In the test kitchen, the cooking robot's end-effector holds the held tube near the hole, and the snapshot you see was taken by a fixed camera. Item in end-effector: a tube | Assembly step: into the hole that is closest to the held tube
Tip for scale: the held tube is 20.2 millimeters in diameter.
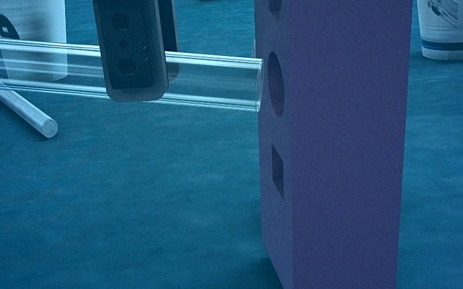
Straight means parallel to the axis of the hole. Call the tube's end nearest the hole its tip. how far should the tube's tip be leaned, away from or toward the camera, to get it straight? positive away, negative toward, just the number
+16°

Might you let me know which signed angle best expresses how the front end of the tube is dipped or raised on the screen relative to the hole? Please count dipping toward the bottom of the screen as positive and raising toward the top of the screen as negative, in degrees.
+12°
